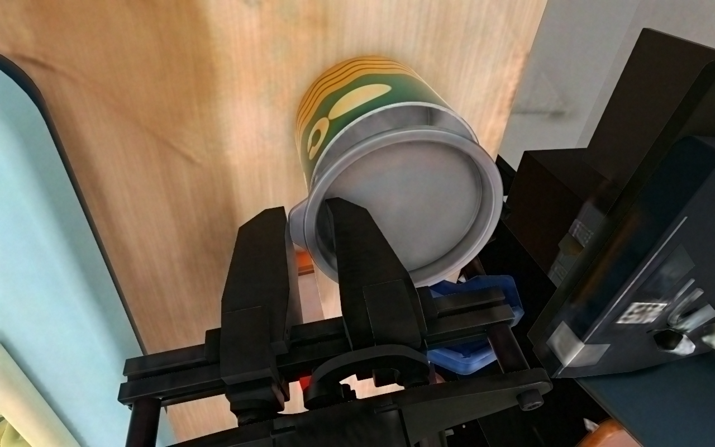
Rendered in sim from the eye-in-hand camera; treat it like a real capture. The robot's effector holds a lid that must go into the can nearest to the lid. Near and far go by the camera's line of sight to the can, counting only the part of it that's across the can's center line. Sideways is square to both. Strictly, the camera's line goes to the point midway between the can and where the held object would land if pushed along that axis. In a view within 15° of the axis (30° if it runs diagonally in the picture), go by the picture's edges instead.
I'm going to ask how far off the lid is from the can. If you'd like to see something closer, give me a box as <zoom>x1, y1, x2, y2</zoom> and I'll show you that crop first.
<zoom>250, 10, 530, 290</zoom>
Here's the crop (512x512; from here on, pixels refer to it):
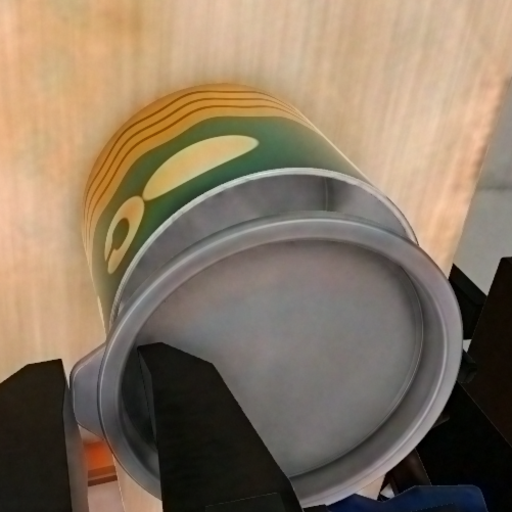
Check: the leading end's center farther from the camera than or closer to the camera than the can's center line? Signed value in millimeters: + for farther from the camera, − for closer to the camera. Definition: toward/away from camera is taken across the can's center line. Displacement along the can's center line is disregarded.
0
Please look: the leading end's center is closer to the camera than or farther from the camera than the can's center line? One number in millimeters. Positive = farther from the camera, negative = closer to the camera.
0
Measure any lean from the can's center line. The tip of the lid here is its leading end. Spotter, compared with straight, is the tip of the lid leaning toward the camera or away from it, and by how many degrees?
Away from the camera, 3°
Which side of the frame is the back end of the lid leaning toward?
Left
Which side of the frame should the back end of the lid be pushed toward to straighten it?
Right
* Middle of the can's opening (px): (270, 325)
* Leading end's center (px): (272, 363)
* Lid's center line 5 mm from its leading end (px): (279, 379)
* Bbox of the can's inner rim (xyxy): [115, 175, 417, 441]
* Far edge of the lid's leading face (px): (324, 458)
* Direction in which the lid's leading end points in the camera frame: [-0.17, -0.60, 0.78]
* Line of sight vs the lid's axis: 38°
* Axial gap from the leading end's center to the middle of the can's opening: 10 mm
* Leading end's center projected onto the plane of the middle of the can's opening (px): (257, 334)
